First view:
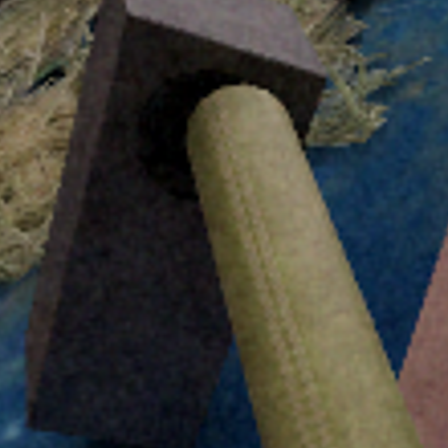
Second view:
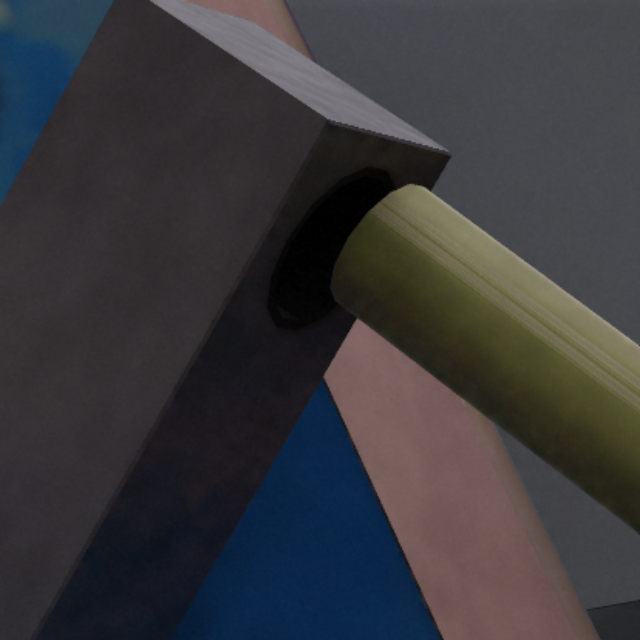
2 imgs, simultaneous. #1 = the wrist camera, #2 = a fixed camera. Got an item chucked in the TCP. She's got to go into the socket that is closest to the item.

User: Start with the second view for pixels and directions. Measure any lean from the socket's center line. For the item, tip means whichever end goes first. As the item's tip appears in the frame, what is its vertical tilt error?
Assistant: Tip tilted up

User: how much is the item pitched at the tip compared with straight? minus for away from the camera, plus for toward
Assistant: +2°

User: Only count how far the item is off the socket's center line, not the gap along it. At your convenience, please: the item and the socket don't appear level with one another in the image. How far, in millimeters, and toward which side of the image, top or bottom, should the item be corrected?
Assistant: Toward the bottom, 4.6 mm

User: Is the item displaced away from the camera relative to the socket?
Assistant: Yes

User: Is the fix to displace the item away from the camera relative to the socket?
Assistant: No
